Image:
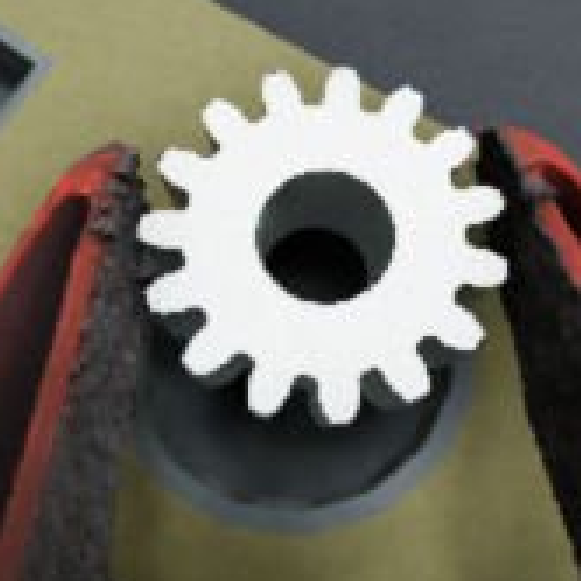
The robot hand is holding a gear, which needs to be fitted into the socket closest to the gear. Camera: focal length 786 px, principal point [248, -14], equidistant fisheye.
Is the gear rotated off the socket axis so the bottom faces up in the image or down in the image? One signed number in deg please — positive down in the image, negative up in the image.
0
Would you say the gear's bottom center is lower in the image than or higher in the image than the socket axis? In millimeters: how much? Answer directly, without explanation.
higher, 10.5 mm
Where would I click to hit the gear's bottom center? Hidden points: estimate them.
[315, 277]
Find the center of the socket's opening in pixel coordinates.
[292, 352]
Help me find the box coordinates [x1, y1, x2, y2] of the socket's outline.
[132, 199, 452, 508]
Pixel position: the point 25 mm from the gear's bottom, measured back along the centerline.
[325, 235]
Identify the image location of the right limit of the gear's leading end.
[463, 270]
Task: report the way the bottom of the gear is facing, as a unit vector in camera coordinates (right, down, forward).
[0.03, 0.53, 0.85]
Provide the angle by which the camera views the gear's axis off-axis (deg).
11 deg
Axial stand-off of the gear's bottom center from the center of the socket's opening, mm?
Can't tell exactly when looking along the axis: probably 0 to 8 mm. A side view would help.
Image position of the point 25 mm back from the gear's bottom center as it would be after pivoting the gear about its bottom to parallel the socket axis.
[320, 236]
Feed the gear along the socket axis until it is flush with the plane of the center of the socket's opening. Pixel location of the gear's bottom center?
[314, 278]
